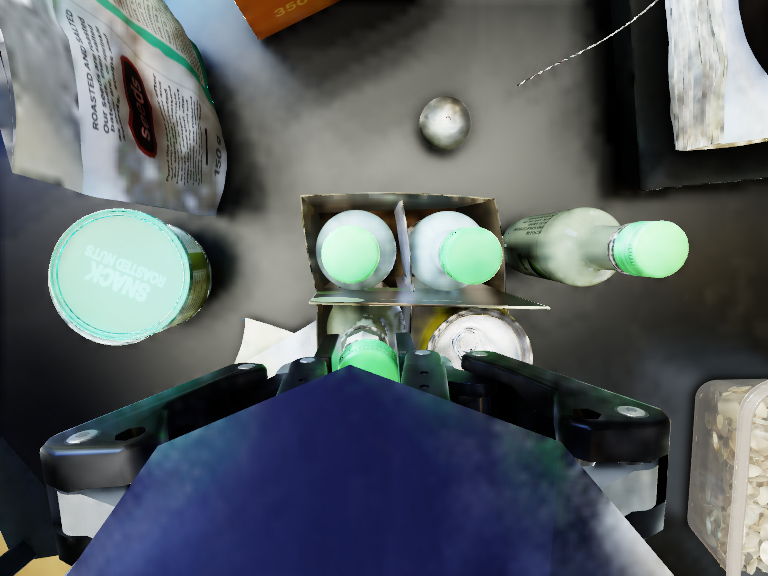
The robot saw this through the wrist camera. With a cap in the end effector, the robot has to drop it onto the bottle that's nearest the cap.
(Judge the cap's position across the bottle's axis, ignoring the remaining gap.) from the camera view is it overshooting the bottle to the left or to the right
to the right
